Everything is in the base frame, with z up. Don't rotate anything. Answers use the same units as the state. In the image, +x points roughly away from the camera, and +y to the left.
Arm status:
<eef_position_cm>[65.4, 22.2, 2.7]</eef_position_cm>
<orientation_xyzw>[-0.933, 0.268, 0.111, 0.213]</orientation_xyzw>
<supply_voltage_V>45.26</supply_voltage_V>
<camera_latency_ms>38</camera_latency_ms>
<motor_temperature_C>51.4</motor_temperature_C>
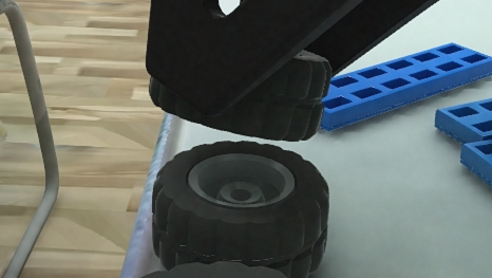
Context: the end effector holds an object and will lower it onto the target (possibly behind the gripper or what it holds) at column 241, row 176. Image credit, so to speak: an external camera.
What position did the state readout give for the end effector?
[65.4, 22.2, 2.7]
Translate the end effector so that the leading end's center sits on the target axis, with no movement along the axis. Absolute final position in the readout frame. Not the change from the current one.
[64.9, 22.0, 2.7]
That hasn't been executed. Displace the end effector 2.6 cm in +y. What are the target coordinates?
[65.4, 24.8, 2.7]
